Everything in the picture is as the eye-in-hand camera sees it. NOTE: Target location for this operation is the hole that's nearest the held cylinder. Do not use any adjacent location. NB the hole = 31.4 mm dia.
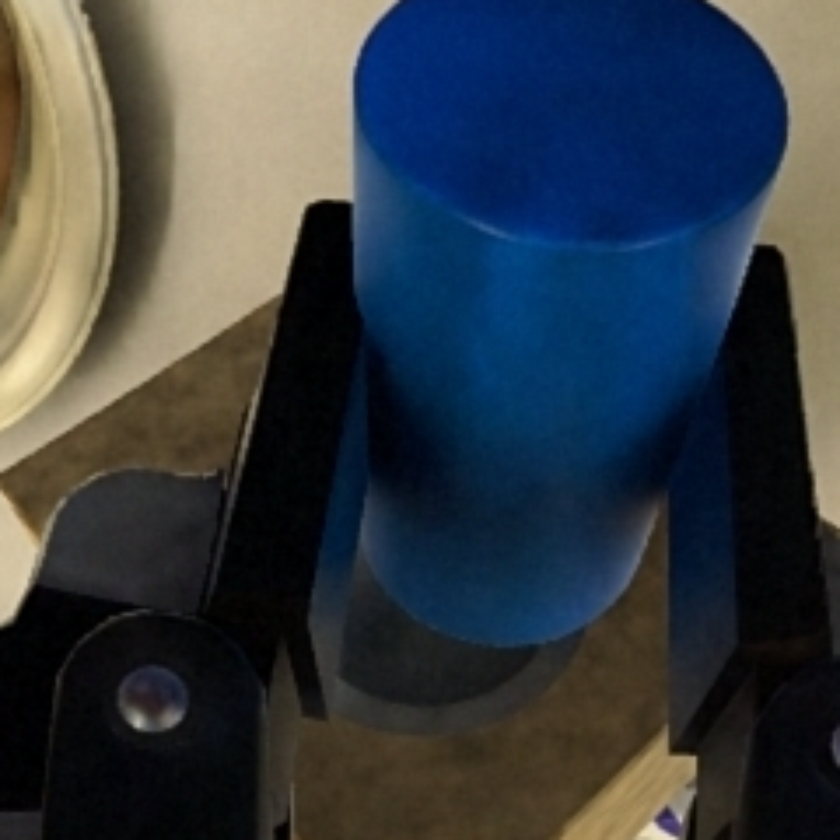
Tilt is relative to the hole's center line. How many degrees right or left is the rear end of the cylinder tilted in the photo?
6° right.
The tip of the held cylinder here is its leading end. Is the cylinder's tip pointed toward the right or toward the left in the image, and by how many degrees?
Toward the left, 6°
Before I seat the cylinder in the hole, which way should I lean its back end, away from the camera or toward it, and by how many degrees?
Away from the camera, by 2 degrees.
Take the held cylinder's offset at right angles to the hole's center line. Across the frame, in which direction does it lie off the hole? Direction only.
right
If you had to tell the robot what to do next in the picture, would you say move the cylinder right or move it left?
I'd say move it left.
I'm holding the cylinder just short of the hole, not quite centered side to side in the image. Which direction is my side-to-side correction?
Leftward.
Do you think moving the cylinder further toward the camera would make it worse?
Yes
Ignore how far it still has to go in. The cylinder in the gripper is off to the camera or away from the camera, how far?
To the camera, 5.4 mm.
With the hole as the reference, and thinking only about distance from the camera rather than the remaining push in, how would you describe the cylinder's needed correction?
Further from the camera
